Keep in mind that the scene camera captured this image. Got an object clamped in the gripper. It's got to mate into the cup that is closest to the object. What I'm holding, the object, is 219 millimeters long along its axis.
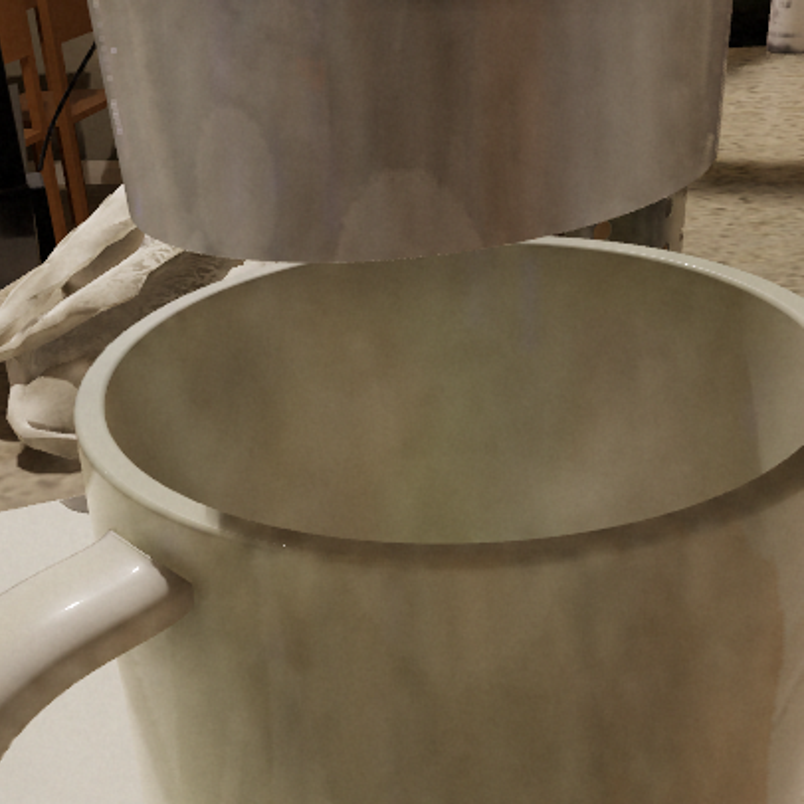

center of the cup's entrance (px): (441, 354)
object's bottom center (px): (406, 165)
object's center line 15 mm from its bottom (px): (399, 37)
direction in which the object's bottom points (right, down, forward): [0.16, 0.87, 0.47]
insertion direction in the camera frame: [0.13, 0.87, 0.48]
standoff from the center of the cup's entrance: 22 mm
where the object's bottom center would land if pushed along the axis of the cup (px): (411, 329)
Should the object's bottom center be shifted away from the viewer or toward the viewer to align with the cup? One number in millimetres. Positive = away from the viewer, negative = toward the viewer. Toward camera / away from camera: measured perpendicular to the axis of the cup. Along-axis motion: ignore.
-9
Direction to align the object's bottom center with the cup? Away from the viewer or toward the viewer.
toward
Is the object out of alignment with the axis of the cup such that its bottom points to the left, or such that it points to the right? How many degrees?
right, 1.4°
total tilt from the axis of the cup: 1.4°
